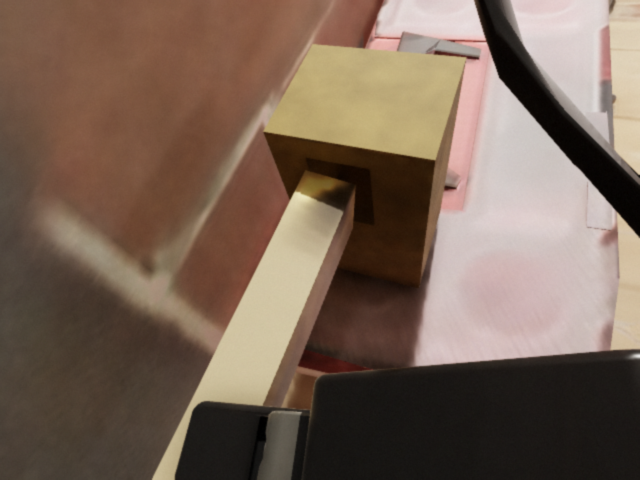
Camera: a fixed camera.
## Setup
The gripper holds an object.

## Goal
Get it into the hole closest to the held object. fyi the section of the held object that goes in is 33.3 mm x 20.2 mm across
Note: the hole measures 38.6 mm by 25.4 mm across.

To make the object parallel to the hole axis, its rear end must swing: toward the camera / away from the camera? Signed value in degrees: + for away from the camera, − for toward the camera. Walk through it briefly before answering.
If it were straight, the object would be seen about 59° from end-on
It's seen about 59° from end-on
Its rear end leans 59 - 59 = 0°
Answer: 0
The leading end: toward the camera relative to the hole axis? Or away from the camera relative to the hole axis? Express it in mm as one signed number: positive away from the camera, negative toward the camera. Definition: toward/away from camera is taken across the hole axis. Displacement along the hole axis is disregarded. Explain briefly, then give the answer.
Leading end at (331, 201), hole at (342, 194)
Gap along the axis ≈ 3.4 mm
Pushed straight in, it lands at (333, 194)
Its miss has a component of 3.8 px away from the camera
Scale that way ≈ 1.29 px/mm
Offset = 3.8 / 1.29 = 2.9 mm
Answer: 2.9
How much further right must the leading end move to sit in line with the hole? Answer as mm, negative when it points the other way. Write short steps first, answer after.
Leading end at (331, 201), hole at (342, 194)
Gap along the axis ≈ 3.4 mm
Pushed straight in, it lands at (333, 194)
Its miss has a component of 7.9 px left
Scale that way ≈ 2.42 px/mm
Offset = 7.9 / 2.42 = 3.3 mm
Answer: 3.3
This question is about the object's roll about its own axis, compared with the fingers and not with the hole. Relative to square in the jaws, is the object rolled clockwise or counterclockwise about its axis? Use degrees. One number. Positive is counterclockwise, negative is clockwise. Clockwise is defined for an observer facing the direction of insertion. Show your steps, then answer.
Across its leading end, its midline runs from (308, 194) to (354, 208)
Square in the fingers, that would run from (309, 198) to (353, 203)
So it's rolled about 17° clockwise
Answer: -17
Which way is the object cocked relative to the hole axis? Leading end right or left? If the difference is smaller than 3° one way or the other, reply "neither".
neither
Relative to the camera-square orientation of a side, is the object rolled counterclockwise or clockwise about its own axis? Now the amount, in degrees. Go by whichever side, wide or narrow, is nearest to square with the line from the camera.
counterclockwise, 14°
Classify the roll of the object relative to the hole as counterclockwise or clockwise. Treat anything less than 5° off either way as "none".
clockwise
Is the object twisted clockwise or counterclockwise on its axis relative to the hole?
clockwise
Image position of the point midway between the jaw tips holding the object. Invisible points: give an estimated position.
(223, 448)
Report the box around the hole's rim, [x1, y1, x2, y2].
[305, 157, 374, 225]
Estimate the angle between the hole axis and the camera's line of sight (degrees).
58°
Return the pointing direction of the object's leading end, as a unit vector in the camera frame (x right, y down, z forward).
[0.36, -0.83, 0.43]
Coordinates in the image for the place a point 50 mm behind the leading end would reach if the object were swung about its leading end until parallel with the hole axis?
(284, 311)
